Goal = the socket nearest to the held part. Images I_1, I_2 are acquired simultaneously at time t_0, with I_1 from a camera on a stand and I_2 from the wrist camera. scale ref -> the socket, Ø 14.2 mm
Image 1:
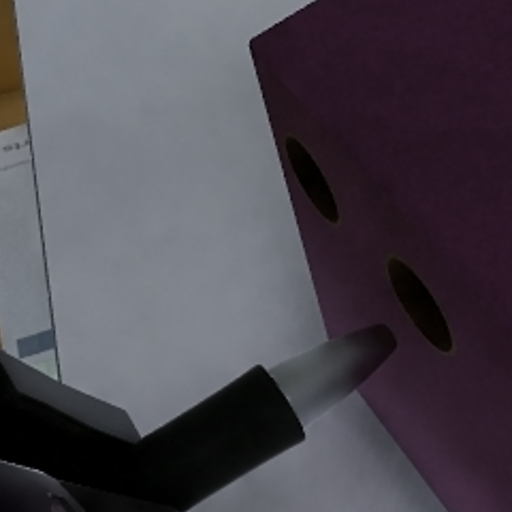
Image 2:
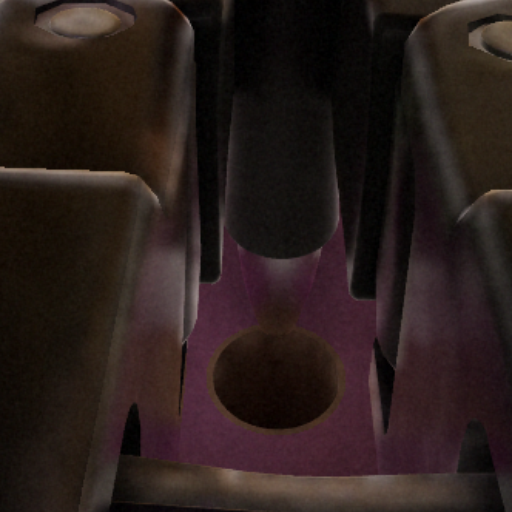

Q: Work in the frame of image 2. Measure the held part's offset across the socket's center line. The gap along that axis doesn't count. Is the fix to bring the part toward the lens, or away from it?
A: Toward the lens, 3.8 mm.
